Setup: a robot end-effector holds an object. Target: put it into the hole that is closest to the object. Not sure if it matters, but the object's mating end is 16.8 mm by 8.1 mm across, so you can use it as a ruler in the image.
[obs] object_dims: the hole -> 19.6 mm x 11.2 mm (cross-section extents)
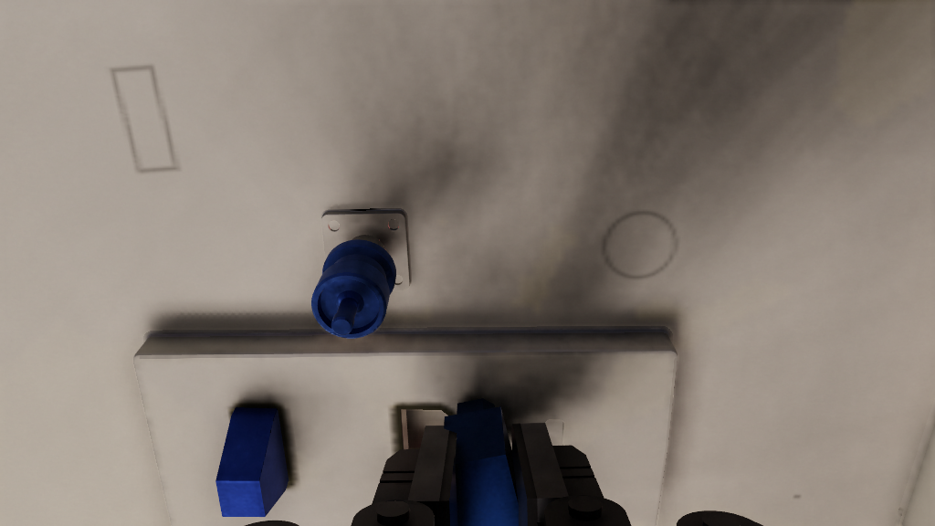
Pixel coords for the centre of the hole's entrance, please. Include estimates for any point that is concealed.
(427,445)
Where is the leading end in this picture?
(482,432)
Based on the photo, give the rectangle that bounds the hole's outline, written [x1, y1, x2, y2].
[401, 410, 452, 480]
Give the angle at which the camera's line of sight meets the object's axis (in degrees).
32°
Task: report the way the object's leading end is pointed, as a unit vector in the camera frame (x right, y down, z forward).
[0.00, -0.33, 0.94]
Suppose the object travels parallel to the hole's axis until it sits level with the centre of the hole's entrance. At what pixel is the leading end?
(482,427)
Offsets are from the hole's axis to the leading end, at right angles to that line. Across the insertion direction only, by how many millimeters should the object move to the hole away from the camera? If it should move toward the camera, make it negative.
+5.5 mm
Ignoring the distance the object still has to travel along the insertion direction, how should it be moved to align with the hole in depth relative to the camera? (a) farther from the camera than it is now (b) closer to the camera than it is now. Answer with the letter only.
a
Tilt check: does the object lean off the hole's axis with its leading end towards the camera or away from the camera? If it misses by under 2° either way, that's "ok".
away
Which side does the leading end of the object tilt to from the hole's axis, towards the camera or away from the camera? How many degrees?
away, 5°
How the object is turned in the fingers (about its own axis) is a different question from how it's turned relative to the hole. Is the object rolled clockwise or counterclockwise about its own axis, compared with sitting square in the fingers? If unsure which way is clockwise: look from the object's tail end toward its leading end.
counterclockwise
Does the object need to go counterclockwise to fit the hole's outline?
No
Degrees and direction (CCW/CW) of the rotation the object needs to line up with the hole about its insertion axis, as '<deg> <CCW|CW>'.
12 CW
